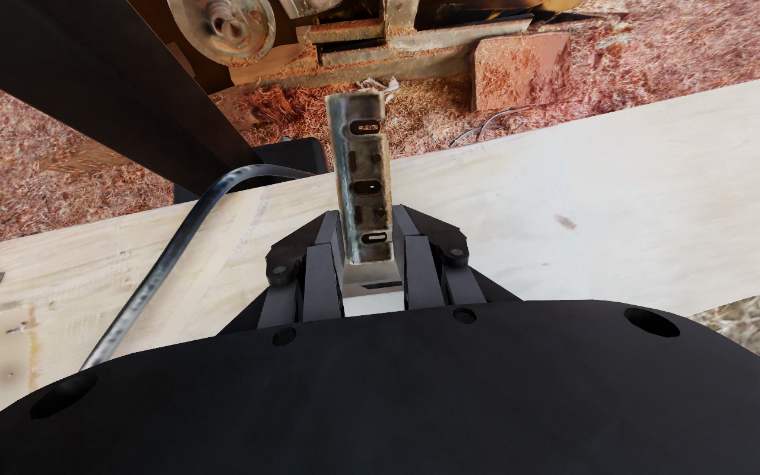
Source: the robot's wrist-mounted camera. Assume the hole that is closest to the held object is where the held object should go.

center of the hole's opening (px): (384, 284)
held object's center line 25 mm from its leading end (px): (366, 218)
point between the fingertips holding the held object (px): (367, 231)
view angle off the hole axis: 58.3°
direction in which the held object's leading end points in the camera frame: [0.07, 0.95, 0.31]
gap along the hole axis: 16.6 mm
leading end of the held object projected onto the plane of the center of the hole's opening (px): (372, 288)
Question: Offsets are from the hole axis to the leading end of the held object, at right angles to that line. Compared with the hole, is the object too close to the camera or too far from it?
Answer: Too close
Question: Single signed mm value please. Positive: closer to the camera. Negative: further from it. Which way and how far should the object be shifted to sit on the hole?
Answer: -2.2
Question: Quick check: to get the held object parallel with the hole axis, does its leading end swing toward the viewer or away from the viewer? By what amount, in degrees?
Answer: 1.4° away
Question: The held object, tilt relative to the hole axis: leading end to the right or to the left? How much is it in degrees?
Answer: 0.6° left
